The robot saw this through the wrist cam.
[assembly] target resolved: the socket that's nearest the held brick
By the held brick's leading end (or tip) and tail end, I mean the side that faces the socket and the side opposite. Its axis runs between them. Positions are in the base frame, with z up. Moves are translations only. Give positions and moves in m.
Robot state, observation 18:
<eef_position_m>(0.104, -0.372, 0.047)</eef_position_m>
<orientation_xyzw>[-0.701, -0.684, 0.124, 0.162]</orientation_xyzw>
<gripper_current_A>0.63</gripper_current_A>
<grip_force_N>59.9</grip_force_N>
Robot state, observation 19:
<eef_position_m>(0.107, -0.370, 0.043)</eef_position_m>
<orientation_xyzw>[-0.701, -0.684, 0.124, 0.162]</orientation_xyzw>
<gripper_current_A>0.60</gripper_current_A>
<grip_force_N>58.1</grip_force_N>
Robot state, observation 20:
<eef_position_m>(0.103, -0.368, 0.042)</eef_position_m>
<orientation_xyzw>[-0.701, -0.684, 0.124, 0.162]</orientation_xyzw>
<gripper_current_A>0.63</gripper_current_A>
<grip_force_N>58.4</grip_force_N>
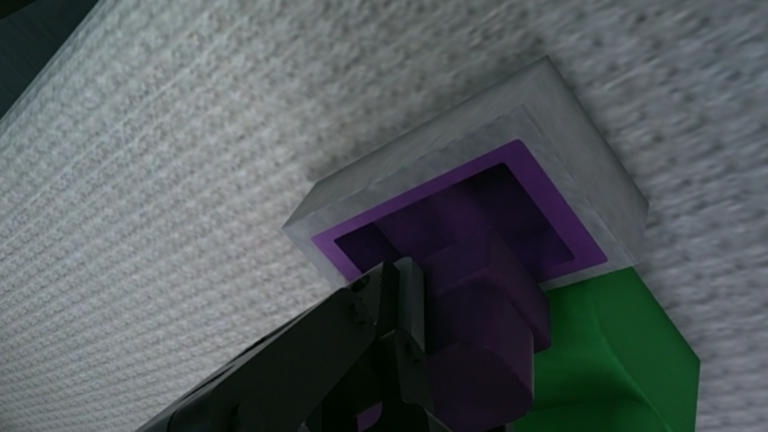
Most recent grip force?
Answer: 58.4 N

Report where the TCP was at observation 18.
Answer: (0.104, -0.372, 0.047)

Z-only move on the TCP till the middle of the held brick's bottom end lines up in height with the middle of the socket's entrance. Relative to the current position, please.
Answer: (0.000, 0.000, -0.009)
